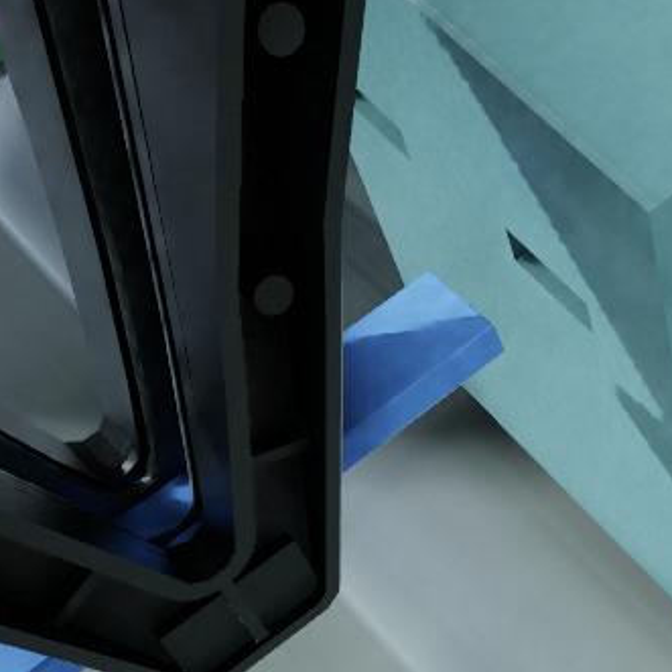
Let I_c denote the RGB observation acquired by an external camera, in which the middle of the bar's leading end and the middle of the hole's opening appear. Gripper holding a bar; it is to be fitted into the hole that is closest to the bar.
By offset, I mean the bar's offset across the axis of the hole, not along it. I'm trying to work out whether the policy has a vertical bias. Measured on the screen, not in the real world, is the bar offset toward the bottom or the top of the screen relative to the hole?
Top
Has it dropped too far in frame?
No
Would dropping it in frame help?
Yes
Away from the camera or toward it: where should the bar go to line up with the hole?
Away from it
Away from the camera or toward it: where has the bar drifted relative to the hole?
Toward it
